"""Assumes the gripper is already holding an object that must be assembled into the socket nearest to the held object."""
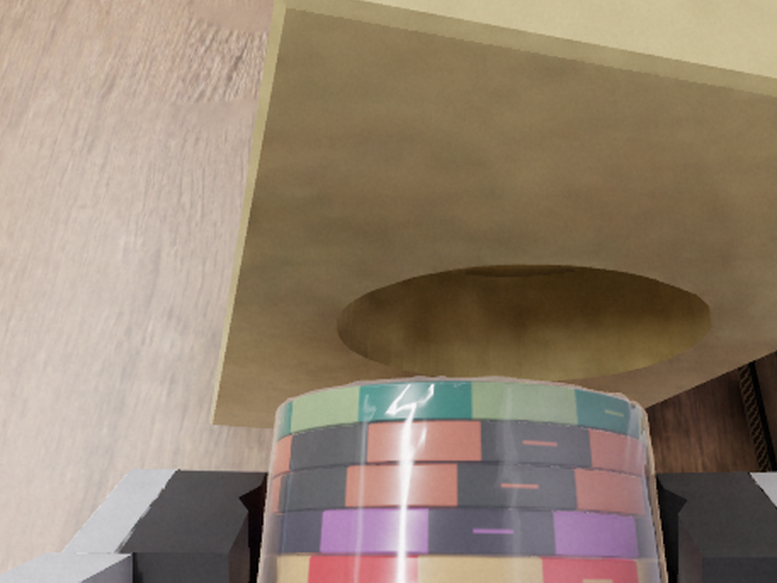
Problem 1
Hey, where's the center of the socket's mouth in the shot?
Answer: (520, 335)
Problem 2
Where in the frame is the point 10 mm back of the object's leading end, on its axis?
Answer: (460, 511)
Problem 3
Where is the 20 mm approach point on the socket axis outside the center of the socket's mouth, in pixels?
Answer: (531, 535)
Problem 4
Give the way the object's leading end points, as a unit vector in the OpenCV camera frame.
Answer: [0.01, -0.85, 0.53]
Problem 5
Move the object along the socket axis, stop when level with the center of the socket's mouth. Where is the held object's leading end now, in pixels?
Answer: (459, 343)
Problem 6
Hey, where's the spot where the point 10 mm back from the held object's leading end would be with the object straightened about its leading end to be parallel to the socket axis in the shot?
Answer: (460, 511)
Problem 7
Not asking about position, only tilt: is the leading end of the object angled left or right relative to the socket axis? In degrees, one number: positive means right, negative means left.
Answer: 0
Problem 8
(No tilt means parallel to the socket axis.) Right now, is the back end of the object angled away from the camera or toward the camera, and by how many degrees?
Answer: Away from the camera, 2 degrees
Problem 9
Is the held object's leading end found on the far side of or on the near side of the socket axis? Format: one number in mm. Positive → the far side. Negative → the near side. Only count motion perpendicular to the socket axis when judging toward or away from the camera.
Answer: 3.0
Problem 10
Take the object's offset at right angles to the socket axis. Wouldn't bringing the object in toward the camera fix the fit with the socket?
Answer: Yes
